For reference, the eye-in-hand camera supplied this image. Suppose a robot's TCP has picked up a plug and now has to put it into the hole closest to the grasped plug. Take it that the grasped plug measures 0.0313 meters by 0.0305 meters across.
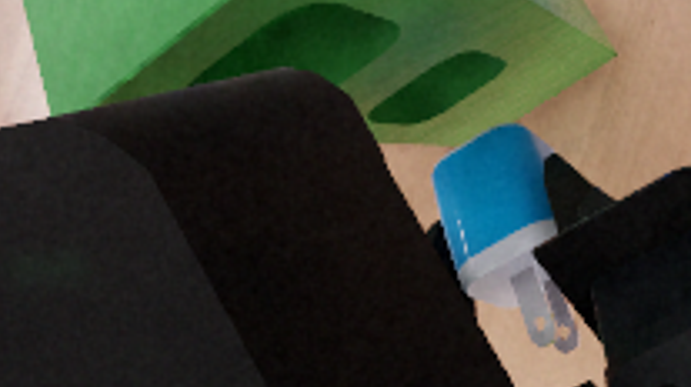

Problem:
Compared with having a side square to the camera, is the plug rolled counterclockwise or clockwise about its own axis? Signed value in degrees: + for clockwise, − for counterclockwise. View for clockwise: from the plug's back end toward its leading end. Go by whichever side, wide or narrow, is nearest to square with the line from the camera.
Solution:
-21
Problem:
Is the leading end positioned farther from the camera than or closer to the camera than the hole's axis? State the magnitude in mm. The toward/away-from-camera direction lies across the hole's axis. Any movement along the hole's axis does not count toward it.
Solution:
Hard to tell from this view: probably between 1 mm closer and 11 mm farther. A closer look or another angle would help.
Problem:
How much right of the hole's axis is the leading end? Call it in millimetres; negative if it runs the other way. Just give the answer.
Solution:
4
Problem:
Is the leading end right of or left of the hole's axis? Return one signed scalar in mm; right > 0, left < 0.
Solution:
4
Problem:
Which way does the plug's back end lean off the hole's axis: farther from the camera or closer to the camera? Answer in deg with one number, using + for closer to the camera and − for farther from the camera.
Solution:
20
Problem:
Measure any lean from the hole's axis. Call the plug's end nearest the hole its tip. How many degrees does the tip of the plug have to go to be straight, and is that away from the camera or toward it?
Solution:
20°, toward the camera
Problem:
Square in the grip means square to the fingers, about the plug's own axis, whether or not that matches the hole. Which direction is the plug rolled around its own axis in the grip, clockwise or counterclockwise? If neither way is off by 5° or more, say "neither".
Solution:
neither
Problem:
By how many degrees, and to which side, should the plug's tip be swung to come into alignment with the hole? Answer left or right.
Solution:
7 degrees, left
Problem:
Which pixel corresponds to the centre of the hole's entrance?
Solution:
(440, 90)
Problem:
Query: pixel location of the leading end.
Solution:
(491, 158)
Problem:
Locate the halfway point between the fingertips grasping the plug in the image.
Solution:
(507, 203)
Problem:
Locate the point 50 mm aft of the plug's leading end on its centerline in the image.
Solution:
(558, 343)
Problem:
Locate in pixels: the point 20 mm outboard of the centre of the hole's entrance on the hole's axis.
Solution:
(472, 155)
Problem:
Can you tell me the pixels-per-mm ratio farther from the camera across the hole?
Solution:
1.1
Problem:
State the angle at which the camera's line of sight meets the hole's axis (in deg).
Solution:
72°
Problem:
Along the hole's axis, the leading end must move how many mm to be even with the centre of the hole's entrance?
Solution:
22 mm
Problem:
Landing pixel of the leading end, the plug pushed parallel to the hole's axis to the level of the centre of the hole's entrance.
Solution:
(457, 91)
